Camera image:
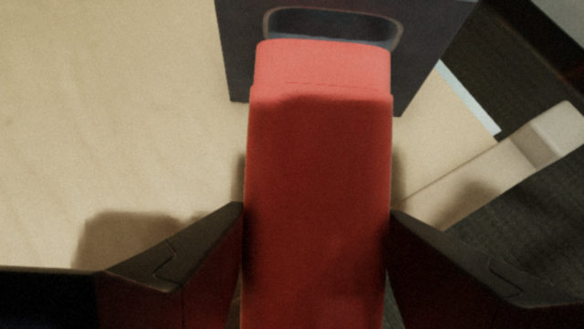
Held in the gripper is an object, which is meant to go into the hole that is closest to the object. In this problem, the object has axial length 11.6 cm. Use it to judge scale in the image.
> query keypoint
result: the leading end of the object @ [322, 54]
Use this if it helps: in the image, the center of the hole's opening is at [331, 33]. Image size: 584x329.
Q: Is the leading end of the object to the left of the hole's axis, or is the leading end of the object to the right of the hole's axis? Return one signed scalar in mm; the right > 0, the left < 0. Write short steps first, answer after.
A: Leading end at [322, 54], hole at [331, 33]
Gap along the axis ≈ 13.6 mm
Pushed straight in, it lands at [324, 20]
Its miss has a component of 7.9 px to the left
Scale that way ≈ 3.04 px/mm
Offset = 7.9 / 3.04 = 2.6 mm
Final answer: -2.6

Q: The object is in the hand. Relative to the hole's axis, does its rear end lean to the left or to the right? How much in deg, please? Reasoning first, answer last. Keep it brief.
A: Leading end at [322, 54]
50 mm back along its center line: [314, 217]
If it were straight, that would be at [315, 211]
The difference has a component of 0.5 px to the left
At about 3.67 px/mm, that's 0.5 / 3.67 = 0.1 mm
Its rear end leans asin(0.1 / 50) = 0° that way
Final answer: 0°

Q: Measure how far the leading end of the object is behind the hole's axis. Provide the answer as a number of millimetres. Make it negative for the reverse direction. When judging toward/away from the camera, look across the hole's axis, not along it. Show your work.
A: Leading end at [322, 54], hole at [331, 33]
Gap along the axis ≈ 13.6 mm
Pushed straight in, it lands at [324, 20]
Its miss has a component of 13.2 px toward the viewer
Scale that way ≈ 2.18 px/mm
Offset = 13.2 / 2.18 = 6.1 mm
Final answer: -6.1

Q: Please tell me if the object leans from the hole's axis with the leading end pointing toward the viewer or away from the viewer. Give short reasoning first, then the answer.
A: If it were straight, the object would be seen about 51° from end-on
It's seen about 64° from end-on
Its rear end leans 64 - 51 = 13° away from the viewer, so its leading end points toward the viewer
Final answer: Toward

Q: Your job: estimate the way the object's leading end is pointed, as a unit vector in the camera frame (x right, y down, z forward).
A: [0.06, -0.98, 0.17]
